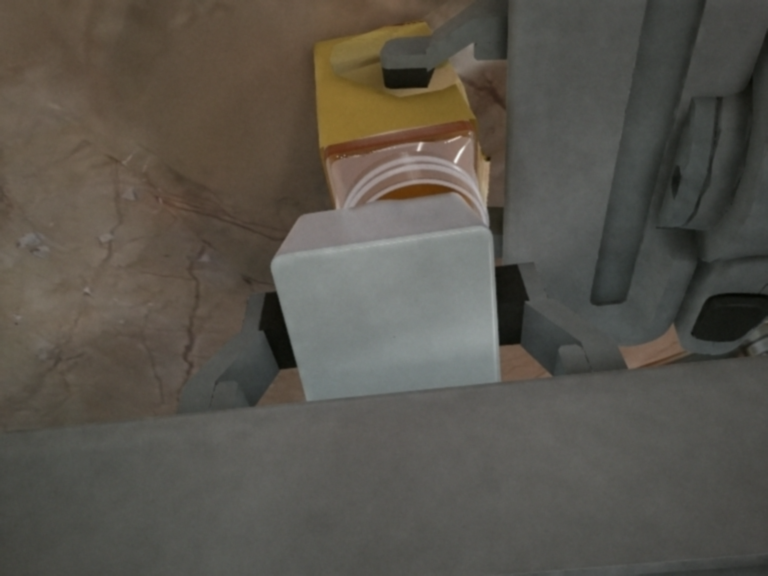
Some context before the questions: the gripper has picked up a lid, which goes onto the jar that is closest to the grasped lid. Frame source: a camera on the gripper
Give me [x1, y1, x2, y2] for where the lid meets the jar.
[250, 90, 590, 430]
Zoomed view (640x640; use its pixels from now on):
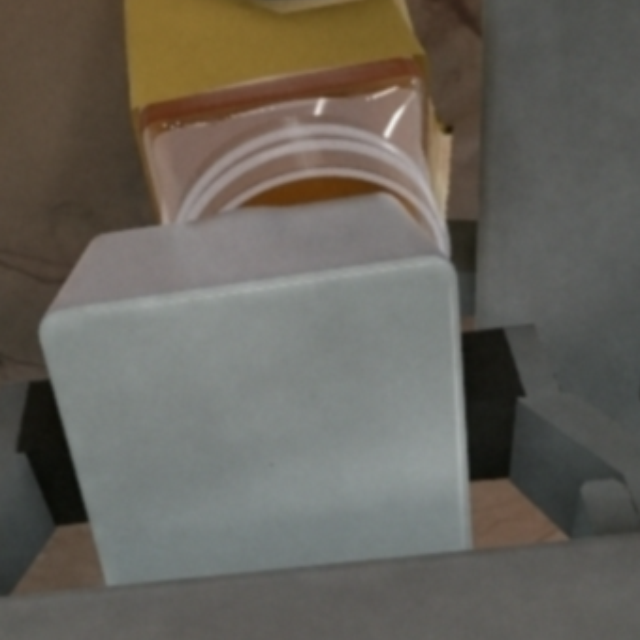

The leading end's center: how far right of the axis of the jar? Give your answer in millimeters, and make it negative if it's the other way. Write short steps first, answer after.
Leading end at (263, 355), jar at (315, 287)
Gap along the axis ≈ 12.1 mm
Pushed straight on, it lands at (254, 310)
Its miss has a component of 64.6 px left
Scale that way ≈ 5.61 px/mm
Offset = 64.6 / 5.61 = 11.5 mm
Answer: -11.5

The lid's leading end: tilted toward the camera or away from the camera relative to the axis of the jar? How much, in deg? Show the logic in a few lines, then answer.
Leading end at (263, 355)
30 mm back along its center line: (270, 447)
If it were straight, that would be at (288, 489)
The difference has a component of 38.7 px toward the camera
At about 4.52 px/mm, that's 38.7 / 4.52 = 8.6 mm
Its back end leans asin(8.6 / 30) = 17° that way, so its leading end points away from the camera
Answer: away, 17°

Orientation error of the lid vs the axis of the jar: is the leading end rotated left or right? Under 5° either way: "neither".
neither

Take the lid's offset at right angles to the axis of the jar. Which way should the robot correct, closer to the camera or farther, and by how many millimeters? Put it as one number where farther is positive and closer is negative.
-1.9 mm

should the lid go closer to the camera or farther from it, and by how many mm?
closer to the camera, 1.9 mm
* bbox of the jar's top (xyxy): [180, 170, 448, 385]
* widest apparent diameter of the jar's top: 273 px
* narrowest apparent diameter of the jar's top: 210 px
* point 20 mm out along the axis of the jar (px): (335, 363)
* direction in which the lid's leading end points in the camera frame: [-0.03, -0.46, 0.89]
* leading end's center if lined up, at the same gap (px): (327, 332)
